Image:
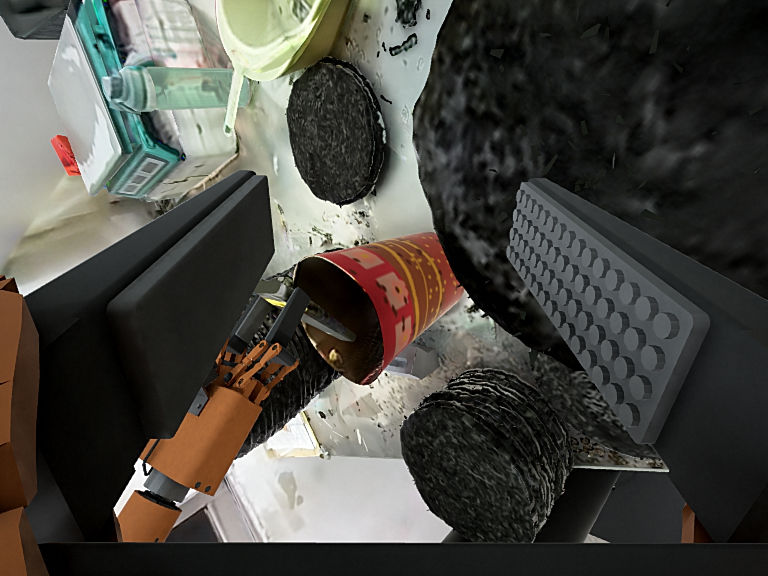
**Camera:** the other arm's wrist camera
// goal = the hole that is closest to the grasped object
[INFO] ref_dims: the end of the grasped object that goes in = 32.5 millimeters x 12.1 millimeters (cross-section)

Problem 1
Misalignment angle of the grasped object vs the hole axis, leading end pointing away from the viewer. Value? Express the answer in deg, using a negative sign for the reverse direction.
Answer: 4
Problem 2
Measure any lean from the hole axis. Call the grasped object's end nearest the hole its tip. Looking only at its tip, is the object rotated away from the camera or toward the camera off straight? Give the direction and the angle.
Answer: Away from the camera, 4°
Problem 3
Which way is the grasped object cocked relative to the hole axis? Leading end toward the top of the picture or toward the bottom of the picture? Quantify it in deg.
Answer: 4° down
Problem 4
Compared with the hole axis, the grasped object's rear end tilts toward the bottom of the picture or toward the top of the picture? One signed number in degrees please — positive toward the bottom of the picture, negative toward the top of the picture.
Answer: -4
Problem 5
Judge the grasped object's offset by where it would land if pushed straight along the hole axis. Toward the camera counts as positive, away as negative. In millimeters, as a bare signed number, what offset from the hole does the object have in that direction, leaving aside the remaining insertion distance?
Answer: 12.6
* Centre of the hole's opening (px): (397, 361)
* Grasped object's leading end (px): (347, 337)
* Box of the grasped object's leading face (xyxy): [339, 332, 356, 341]
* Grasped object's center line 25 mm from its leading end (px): (336, 330)
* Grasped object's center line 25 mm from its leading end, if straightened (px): (335, 330)
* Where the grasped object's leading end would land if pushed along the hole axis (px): (403, 364)
